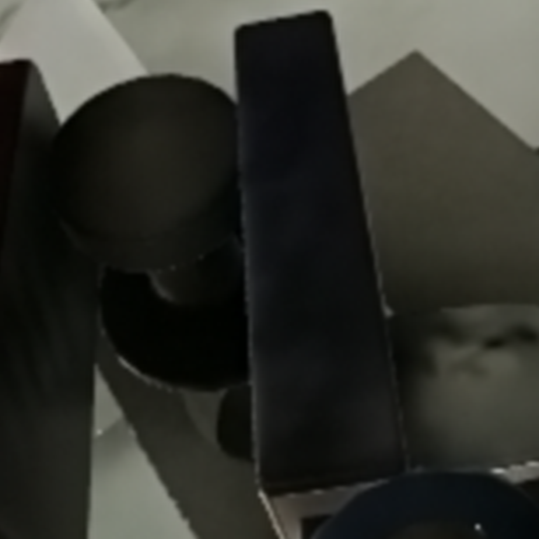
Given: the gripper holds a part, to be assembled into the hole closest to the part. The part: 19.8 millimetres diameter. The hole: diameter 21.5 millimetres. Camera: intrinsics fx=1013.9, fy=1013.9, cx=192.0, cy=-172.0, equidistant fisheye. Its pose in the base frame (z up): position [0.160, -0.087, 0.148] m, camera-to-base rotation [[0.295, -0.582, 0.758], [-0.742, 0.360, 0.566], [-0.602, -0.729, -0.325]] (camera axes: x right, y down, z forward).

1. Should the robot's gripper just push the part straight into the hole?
No. Shift the part 3.8 mm right and 3.5 mm to the near side. Then slide it straight in.
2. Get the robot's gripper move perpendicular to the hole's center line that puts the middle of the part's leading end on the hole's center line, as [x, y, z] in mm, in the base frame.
[-0.4, -4.7, -2.0]
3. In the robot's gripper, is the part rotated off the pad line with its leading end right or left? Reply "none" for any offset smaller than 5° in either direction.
none
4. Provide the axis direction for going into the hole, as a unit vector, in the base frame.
[0.00, 0.39, -0.92]
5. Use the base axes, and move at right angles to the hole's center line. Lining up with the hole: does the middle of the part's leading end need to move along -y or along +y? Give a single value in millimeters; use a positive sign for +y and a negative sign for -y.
-4.7
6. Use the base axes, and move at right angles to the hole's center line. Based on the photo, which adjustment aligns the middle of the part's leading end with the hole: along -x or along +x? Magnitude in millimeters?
-x, 0.4 mm
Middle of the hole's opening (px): (291, 364)
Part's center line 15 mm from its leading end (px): (167, 202)
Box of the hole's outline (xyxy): [182, 271, 404, 466]
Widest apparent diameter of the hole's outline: 226 px
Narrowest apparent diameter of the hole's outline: 190 px
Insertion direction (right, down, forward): [0.26, 0.81, 0.52]
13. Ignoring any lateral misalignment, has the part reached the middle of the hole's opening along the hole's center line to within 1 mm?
No
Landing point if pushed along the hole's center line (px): (241, 353)
